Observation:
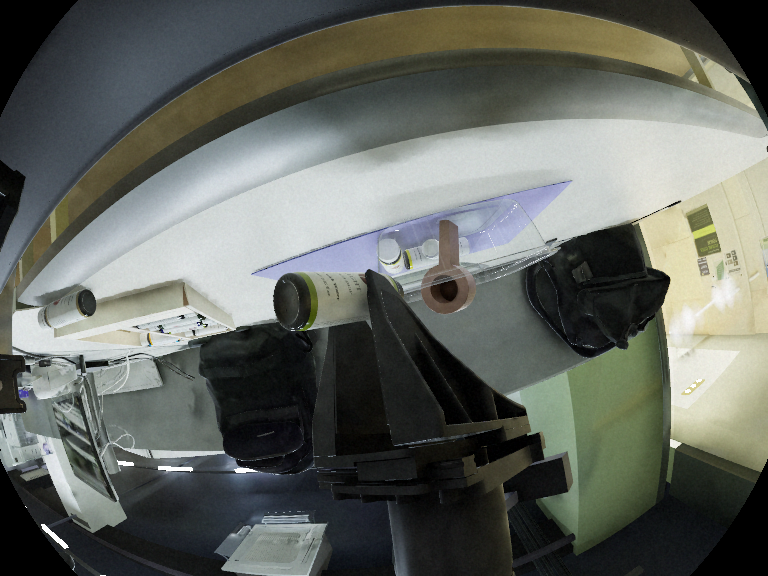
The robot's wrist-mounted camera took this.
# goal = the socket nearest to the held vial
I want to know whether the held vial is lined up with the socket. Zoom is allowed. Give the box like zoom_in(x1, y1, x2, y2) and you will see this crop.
zoom_in(230, 200, 480, 450)
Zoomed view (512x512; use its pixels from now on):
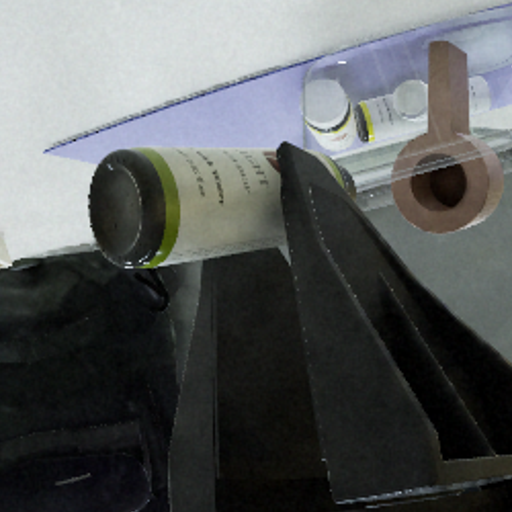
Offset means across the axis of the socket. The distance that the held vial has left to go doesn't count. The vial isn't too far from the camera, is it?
No, it isn't.
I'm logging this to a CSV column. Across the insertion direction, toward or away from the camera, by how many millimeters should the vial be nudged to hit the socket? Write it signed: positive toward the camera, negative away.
-4.5
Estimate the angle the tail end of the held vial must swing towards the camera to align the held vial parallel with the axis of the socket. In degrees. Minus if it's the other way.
7
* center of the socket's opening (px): (438, 182)
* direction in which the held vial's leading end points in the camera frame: [0.61, -0.03, 0.79]
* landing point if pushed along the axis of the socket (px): (447, 182)
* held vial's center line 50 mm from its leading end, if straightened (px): (215, 202)
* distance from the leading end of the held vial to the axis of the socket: 4.5 mm
